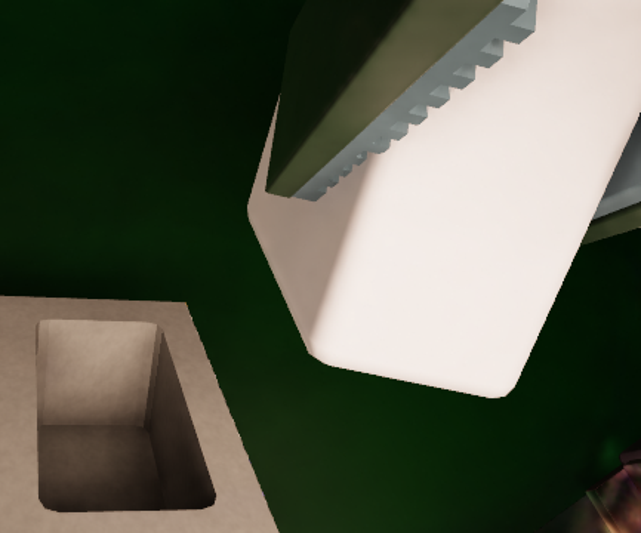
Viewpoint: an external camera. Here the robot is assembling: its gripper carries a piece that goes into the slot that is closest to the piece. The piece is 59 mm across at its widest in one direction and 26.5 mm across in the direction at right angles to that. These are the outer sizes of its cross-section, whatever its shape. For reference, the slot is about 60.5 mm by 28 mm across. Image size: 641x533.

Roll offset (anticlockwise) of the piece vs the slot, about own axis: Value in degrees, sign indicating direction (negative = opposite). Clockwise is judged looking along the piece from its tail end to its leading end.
-8
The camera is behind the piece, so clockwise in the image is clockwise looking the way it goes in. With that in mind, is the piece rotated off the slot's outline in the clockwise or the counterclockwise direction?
It's rotated off in the clockwise direction.
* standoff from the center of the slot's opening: 33.2 mm
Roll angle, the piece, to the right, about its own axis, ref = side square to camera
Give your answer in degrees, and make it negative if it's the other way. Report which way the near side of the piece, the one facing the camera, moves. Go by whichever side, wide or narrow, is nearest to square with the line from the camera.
21
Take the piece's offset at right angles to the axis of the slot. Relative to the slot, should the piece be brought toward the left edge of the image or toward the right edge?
It should be brought toward the left edge.
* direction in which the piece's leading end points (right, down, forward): [-0.24, 0.91, 0.34]
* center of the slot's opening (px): [112, 397]
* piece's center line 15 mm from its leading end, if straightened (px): [369, 202]
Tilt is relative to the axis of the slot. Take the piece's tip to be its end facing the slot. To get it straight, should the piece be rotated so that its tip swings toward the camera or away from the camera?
Away from the camera
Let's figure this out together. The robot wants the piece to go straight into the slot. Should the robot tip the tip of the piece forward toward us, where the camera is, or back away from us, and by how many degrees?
Back away from us, 4 degrees.
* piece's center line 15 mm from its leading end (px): [379, 203]
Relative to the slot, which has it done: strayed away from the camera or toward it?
toward
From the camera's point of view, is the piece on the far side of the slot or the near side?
The near side
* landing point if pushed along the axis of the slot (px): [305, 467]
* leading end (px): [347, 294]
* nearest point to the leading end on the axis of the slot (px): [130, 233]
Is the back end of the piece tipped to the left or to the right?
right
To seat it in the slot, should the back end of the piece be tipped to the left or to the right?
left
